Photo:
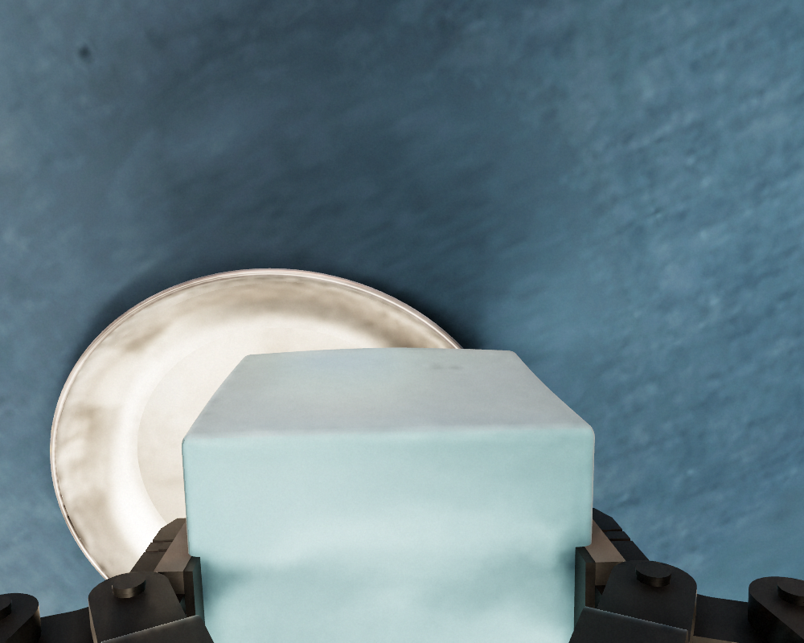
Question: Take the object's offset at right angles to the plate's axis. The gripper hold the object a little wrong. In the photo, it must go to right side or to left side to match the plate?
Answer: Left side

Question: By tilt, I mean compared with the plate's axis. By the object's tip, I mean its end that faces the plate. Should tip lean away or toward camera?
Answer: toward

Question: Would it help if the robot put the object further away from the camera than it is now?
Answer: Yes

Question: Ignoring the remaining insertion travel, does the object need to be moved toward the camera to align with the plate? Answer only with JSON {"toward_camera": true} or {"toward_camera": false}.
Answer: {"toward_camera": false}
